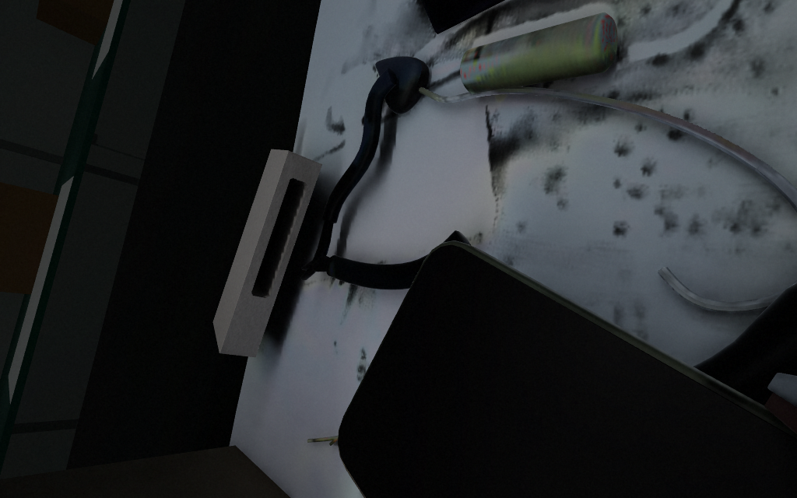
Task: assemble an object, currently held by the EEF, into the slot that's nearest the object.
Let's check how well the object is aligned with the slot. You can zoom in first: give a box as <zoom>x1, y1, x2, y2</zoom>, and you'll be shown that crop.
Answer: <zoom>170, 88, 580, 498</zoom>
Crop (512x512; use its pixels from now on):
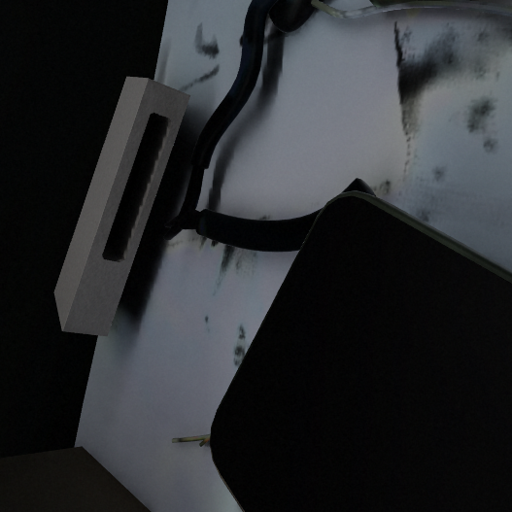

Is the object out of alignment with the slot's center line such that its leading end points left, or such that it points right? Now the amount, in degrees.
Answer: left, 10°

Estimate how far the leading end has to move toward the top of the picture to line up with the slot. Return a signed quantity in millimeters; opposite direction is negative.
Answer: 1

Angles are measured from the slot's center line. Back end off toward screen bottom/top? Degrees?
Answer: Toward screen bottom, 12°

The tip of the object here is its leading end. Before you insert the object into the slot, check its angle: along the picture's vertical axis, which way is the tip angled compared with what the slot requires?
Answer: Up

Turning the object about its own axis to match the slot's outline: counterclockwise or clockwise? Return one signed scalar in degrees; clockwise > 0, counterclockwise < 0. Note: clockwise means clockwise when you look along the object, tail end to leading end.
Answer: -3

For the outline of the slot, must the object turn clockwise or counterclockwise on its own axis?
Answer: counterclockwise

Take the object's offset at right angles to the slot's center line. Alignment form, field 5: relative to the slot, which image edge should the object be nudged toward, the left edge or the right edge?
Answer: Left edge
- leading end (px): (276, 316)
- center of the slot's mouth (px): (137, 189)
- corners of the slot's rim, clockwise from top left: (151, 111), (173, 119), (124, 263), (100, 258)
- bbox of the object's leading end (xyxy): [208, 199, 344, 424]
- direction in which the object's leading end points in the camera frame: [-0.60, -0.41, 0.68]
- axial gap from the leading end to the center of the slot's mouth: 154 mm
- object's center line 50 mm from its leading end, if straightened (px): (408, 439)
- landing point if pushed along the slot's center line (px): (140, 190)
